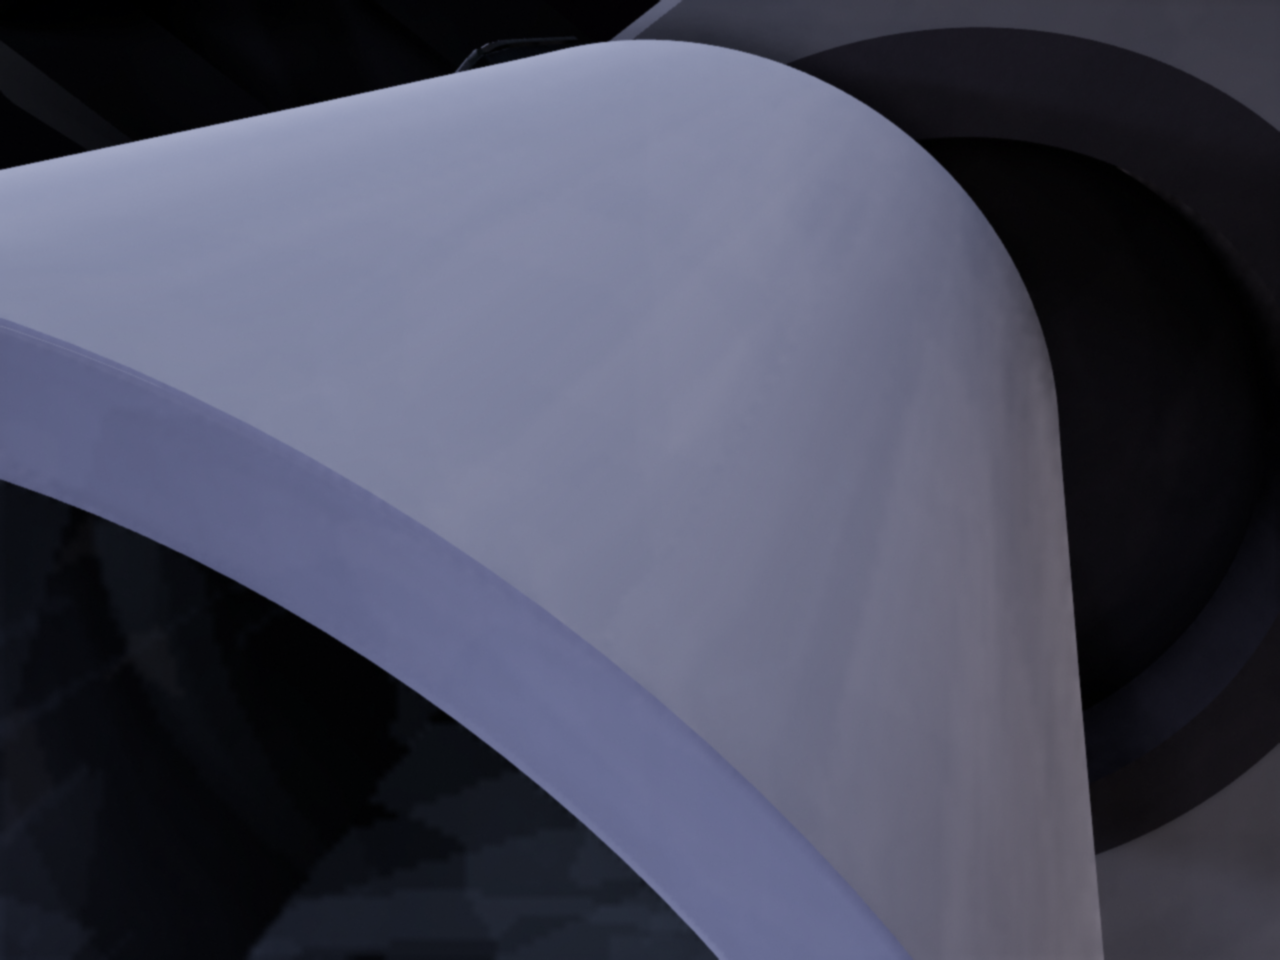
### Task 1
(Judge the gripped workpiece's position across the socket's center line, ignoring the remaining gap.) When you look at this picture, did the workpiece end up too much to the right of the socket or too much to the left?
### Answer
left
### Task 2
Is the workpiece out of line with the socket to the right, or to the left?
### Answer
left
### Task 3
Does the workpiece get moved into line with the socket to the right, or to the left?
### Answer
right
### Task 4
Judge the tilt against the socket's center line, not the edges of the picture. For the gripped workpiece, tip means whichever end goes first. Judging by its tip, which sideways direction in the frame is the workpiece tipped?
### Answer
Right
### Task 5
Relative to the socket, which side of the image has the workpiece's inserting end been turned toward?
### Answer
Right
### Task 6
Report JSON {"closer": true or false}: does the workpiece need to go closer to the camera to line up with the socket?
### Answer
{"closer": false}
